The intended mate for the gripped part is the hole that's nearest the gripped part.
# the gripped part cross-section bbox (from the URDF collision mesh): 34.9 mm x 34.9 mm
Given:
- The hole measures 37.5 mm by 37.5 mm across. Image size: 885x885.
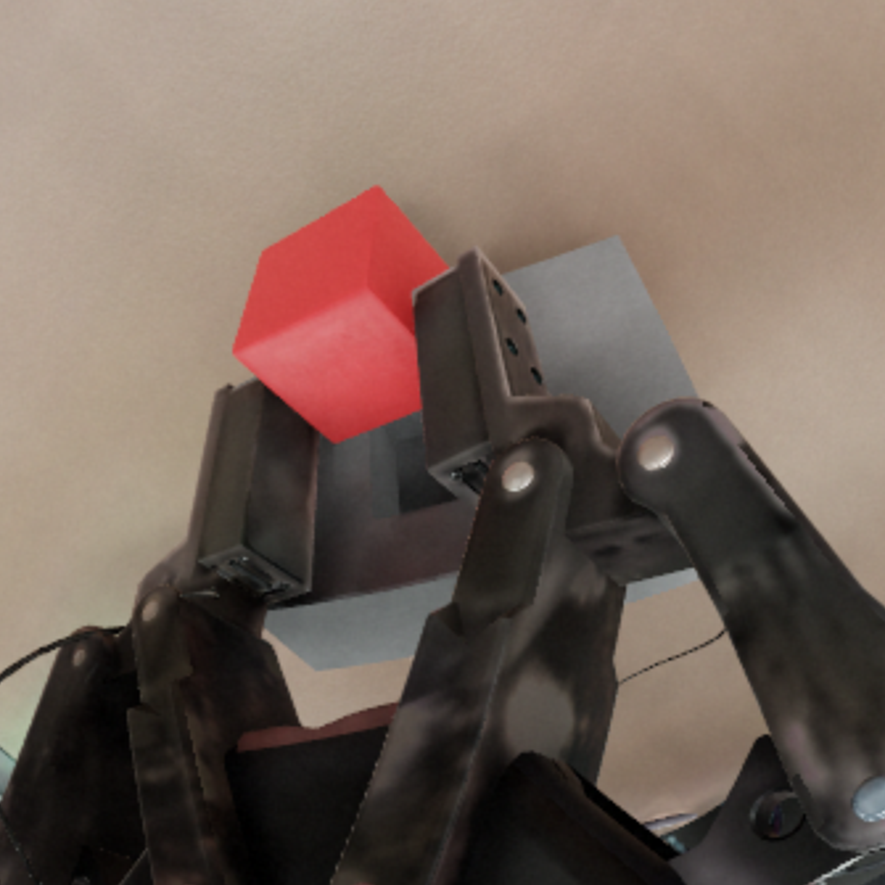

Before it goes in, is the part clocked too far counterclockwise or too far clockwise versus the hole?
clockwise
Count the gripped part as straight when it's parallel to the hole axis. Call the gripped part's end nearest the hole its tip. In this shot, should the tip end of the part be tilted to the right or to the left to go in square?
It should be tilted to the left.
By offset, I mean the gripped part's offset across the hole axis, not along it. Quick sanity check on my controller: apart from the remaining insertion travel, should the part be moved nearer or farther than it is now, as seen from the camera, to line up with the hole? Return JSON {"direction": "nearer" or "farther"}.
{"direction": "nearer"}
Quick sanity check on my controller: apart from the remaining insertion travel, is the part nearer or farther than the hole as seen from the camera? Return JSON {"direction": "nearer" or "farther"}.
{"direction": "farther"}
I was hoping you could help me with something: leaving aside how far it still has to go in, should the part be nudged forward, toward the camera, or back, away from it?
forward
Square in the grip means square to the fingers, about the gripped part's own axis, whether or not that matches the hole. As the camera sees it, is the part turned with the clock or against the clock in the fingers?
with
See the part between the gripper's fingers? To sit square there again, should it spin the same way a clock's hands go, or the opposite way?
It should spin the opposite way to a clock's hands, by 5.6°.
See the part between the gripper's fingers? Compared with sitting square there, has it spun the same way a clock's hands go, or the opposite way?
It has spun the same way as a clock's hands, by 5.6°.
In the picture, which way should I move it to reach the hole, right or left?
right
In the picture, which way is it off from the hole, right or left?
left
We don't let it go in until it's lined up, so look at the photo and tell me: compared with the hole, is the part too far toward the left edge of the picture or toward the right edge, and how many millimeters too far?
Toward the left edge, 3.0 mm
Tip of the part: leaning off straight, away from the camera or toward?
Toward
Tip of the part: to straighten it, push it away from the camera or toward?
Away
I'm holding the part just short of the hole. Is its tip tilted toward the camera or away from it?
Toward the camera.
